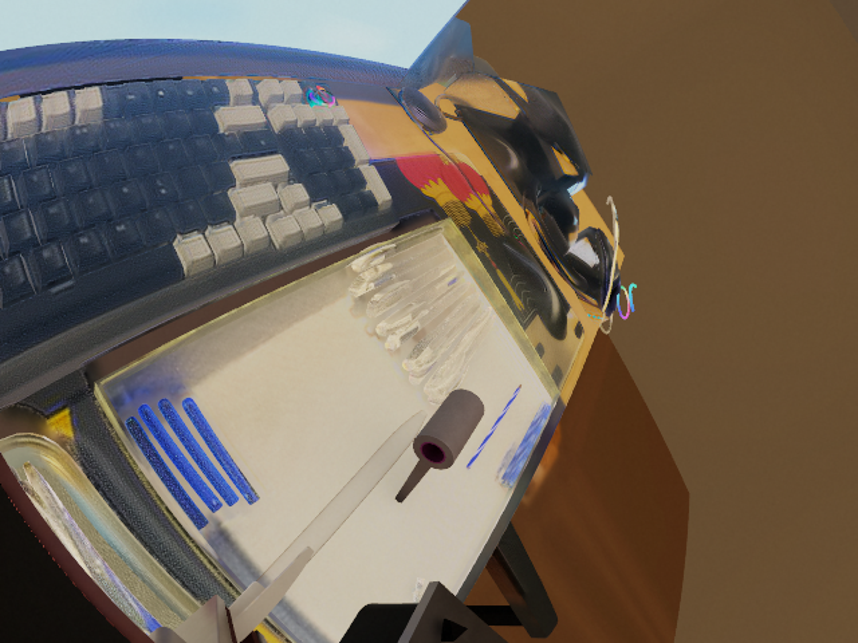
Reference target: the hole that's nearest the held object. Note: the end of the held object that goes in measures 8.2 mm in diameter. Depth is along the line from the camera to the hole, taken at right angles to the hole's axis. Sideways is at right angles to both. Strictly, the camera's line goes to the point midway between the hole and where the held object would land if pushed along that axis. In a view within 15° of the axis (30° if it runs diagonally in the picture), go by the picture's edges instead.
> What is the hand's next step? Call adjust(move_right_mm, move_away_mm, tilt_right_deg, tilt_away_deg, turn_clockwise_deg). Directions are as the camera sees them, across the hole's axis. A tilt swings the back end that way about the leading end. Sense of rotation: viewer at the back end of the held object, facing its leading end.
adjust(14.3, 21.2, 2, -6, 0)
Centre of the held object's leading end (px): (423, 412)
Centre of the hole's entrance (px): (432, 452)
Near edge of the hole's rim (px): (437, 446)
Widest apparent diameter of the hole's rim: 25 px
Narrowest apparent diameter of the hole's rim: 15 px
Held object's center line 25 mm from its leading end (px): (391, 450)
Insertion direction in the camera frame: [0.45, -0.42, 0.79]
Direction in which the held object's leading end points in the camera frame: [0.51, -0.47, 0.72]
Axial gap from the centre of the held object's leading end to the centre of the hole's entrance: 1.9 mm
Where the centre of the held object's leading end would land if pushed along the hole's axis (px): (425, 410)
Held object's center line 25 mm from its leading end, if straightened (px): (395, 448)
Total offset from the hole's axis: 25.6 mm
